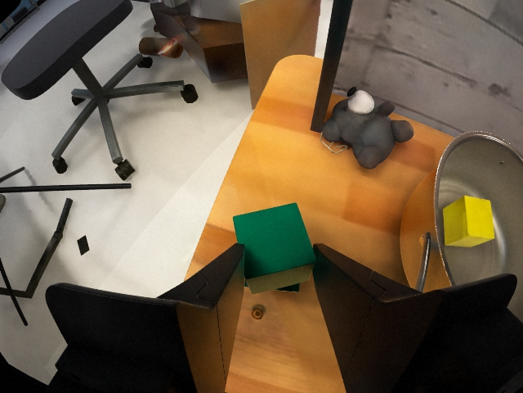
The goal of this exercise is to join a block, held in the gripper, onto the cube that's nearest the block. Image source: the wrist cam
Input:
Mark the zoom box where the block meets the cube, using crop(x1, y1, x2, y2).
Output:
crop(210, 210, 340, 340)
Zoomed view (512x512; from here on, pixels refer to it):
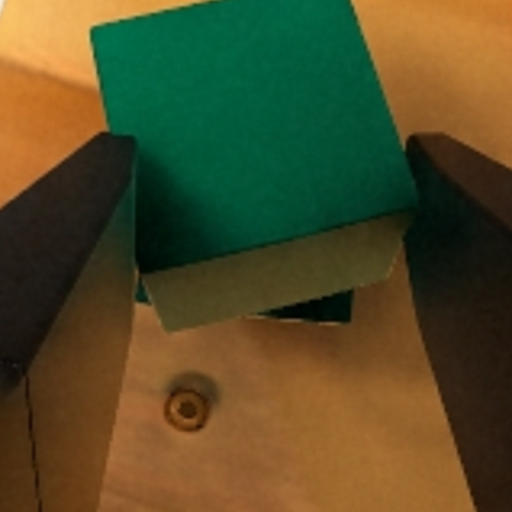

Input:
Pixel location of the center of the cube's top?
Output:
(253, 208)

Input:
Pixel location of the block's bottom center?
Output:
(249, 204)

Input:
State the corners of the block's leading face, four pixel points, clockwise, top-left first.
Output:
(118, 130), (326, 83), (389, 279), (163, 335)

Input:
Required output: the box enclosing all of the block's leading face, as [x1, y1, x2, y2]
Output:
[118, 83, 389, 335]

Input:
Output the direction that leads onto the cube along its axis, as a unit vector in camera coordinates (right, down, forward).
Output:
[0.05, 0.36, 0.93]

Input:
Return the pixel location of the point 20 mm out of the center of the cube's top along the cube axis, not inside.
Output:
(254, 188)

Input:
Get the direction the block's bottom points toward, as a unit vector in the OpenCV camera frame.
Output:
[0.05, 0.56, 0.83]

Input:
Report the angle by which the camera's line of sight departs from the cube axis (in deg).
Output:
7°

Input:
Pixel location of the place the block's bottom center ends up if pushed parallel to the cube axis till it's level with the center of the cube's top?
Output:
(249, 209)

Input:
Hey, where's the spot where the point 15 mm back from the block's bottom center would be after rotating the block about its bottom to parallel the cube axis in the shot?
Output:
(249, 189)

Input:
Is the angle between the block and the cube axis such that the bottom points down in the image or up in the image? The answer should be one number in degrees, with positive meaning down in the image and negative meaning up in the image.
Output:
13

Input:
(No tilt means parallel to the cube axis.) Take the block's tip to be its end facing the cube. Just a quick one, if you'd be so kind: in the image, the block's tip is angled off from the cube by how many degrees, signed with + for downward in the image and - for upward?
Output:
+13°

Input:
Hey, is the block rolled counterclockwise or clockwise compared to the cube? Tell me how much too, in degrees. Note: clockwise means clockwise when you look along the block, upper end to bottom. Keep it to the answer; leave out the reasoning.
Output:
Counterclockwise, 20°

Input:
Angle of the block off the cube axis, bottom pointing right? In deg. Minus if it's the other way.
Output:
0

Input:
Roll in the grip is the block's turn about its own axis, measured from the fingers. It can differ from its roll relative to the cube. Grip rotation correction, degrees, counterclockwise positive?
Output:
-13°

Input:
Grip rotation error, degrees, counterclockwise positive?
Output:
+13°

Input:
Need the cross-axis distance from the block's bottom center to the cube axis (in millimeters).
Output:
0.5 mm
